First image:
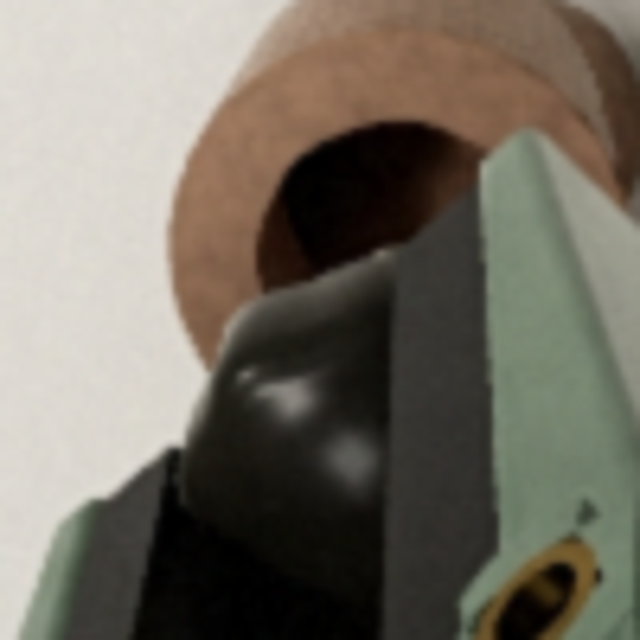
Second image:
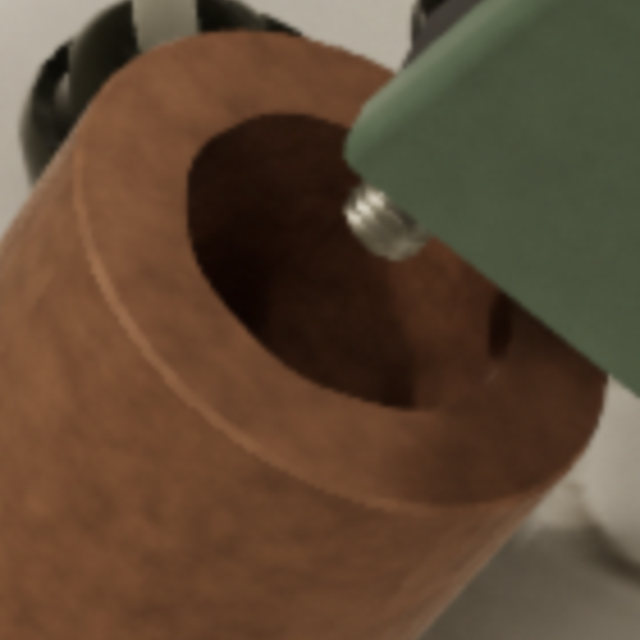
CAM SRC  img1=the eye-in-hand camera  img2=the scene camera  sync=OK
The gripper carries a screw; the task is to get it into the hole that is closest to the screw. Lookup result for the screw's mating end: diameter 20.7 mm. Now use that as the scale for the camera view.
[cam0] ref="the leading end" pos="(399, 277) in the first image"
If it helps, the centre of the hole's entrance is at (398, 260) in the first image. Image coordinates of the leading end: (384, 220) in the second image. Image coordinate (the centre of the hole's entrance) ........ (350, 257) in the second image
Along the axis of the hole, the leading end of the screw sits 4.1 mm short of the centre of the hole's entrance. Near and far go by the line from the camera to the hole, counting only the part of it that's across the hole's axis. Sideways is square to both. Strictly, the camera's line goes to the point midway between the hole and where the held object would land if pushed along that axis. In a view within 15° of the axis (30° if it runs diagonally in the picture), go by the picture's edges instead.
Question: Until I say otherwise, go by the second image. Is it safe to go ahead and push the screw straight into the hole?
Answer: No. Swing the screw's tail end 7° to the left and 5° away from the viewer, pivoting on its leading end. Then push it straight in.
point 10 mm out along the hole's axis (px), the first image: (393, 299)
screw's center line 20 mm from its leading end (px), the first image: (388, 402)
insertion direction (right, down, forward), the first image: [0.07, -0.20, 0.98]
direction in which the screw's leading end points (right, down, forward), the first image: [0.07, -0.34, 0.94]
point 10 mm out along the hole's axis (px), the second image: (425, 161)
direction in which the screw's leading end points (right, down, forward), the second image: [-0.46, 0.51, 0.73]
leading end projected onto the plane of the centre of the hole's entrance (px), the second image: (354, 259)
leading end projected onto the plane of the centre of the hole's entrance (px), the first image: (402, 262)
